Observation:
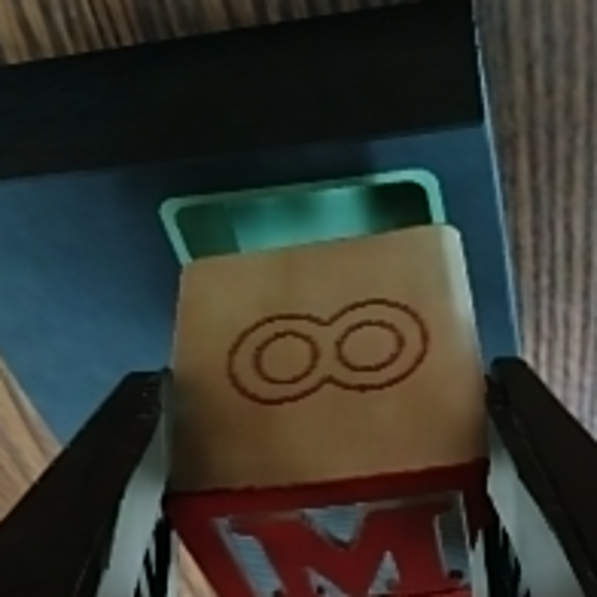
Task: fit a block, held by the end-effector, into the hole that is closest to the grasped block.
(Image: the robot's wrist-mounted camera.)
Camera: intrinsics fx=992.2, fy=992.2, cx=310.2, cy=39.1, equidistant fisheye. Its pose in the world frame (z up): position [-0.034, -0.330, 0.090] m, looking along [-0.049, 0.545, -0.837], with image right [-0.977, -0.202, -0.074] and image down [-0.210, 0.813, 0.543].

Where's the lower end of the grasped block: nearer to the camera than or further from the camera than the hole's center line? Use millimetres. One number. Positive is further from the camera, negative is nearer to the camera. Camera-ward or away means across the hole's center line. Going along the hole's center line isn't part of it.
-9
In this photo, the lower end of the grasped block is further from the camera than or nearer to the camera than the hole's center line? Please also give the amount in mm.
nearer, 9 mm
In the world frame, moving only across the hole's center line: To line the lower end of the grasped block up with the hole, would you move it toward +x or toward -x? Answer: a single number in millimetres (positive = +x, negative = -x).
1
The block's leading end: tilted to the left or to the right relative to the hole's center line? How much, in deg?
left, 5°
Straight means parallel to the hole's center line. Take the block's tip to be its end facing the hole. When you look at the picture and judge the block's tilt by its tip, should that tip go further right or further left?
The tip should go further right.
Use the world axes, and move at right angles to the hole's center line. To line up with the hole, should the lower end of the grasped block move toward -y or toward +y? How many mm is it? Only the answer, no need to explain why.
+y, 9 mm
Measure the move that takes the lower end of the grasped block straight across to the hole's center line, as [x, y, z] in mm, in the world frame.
[1.2, 9.1, 0.0]
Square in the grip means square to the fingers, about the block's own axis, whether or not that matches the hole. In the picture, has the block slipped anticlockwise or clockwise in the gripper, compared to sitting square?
anticlockwise
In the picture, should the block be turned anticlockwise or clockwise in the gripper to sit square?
clockwise
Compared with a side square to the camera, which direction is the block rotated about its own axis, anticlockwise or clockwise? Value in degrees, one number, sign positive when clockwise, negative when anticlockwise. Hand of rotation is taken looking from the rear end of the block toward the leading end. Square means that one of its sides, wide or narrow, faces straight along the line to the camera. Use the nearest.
-8
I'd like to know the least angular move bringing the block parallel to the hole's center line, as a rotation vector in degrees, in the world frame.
[-1, 5, 0]
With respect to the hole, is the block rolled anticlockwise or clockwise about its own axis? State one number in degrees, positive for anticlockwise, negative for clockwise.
-2
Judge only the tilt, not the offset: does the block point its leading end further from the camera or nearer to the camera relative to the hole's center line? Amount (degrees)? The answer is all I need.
0°
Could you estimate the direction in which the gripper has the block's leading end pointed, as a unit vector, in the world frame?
[0.09, 0.01, -1.00]
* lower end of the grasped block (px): [339, 328]
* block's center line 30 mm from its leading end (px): [349, 559]
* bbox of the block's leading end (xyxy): [176, 216, 478, 415]
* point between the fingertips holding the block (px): [326, 418]
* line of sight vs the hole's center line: 47°
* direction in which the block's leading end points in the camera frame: [-0.02, -0.55, 0.84]
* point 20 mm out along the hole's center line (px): [309, 404]
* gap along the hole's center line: 15 mm
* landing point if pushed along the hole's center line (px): [345, 237]
